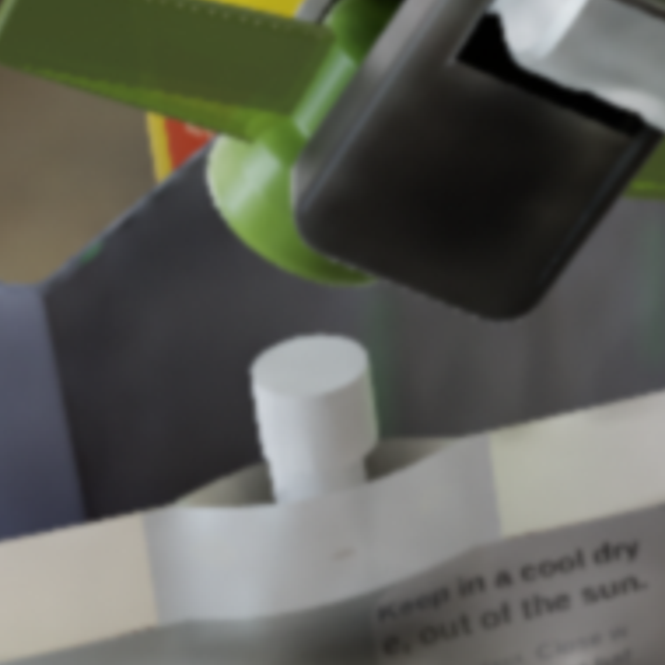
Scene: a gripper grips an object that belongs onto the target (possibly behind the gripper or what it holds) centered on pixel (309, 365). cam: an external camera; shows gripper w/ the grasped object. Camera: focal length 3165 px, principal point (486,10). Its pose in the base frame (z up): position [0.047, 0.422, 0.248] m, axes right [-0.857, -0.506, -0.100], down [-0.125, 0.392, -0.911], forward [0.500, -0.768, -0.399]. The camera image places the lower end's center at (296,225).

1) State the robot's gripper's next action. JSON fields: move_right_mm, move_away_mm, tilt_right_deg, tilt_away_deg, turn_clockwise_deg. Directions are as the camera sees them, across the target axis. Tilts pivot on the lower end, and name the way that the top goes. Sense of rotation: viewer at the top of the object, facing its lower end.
{"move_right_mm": -0.6, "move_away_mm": -0.1, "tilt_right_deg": -32, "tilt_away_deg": 13, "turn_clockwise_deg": 0}

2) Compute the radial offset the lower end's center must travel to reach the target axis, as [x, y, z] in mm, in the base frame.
[0.4, 0.4, 0.0]

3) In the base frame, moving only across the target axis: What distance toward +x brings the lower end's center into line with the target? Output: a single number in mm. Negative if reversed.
+0.4

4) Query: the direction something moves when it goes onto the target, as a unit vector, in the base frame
[0.00, 0.00, -1.00]
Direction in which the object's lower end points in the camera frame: [-0.47, 0.75, 0.47]
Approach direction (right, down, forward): [0.10, 0.91, 0.40]
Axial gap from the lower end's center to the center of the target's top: 13.0 mm
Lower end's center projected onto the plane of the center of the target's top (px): (315,363)
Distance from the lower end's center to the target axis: 0.6 mm
